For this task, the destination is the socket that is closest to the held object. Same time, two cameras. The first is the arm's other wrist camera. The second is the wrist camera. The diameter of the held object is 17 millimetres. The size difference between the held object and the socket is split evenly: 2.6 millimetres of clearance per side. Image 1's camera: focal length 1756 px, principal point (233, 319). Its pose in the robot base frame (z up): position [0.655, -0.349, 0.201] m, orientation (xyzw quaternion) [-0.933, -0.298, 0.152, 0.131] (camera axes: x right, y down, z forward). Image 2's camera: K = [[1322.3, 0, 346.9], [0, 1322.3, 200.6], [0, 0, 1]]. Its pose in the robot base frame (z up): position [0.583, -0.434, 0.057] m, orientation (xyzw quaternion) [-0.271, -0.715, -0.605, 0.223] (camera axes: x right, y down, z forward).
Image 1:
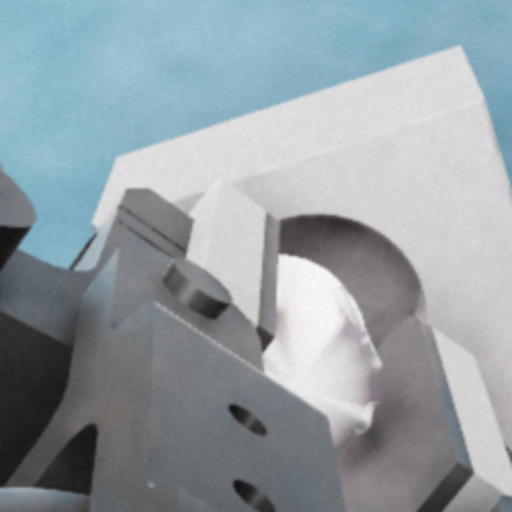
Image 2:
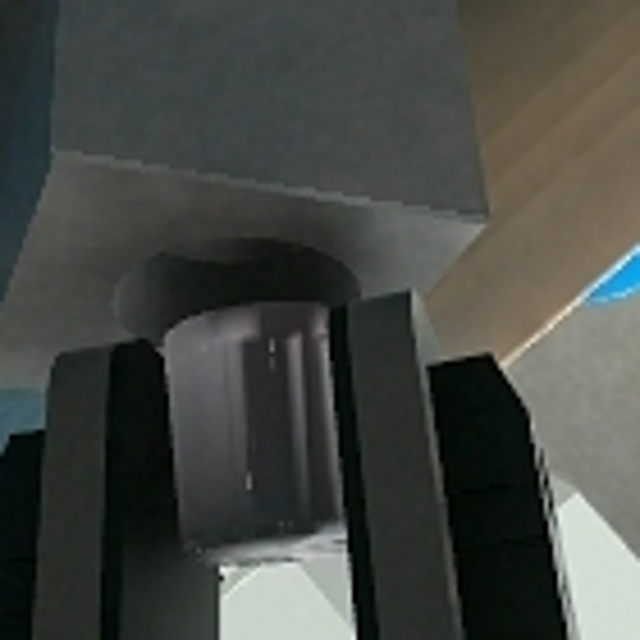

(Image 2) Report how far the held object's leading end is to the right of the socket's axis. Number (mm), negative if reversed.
+2.2
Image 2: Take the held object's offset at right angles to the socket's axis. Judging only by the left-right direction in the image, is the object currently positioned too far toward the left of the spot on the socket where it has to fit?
No
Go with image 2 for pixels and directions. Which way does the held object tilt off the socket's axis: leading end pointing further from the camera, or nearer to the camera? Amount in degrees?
nearer, 10 degrees
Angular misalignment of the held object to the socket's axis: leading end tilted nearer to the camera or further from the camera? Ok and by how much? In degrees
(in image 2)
nearer, 10 degrees
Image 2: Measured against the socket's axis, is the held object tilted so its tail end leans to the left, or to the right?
right
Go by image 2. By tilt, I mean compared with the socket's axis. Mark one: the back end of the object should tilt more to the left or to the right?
left
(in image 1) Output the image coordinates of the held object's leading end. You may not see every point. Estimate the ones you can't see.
(276, 341)
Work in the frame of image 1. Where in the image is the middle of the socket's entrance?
(316, 320)
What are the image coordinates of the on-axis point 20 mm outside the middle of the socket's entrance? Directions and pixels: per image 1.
(318, 395)
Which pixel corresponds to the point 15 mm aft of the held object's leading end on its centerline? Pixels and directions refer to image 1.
(292, 378)
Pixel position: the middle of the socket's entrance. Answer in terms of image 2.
(237, 302)
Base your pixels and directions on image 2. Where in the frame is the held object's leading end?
(263, 336)
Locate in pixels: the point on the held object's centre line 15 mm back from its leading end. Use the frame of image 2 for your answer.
(278, 512)
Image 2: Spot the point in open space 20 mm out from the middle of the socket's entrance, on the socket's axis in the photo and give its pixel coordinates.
(244, 518)
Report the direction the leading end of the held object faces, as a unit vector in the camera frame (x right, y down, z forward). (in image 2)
[-0.10, -0.91, 0.40]
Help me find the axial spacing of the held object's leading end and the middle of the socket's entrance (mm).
5.2 mm
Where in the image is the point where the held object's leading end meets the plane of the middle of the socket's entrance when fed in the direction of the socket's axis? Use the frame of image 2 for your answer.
(261, 283)
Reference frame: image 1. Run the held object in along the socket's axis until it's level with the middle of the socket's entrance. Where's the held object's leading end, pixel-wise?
(276, 322)
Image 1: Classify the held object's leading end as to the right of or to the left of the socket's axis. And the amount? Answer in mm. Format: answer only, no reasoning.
left, 4.0 mm
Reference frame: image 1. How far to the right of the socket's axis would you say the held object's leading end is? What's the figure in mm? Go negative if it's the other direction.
-4.0
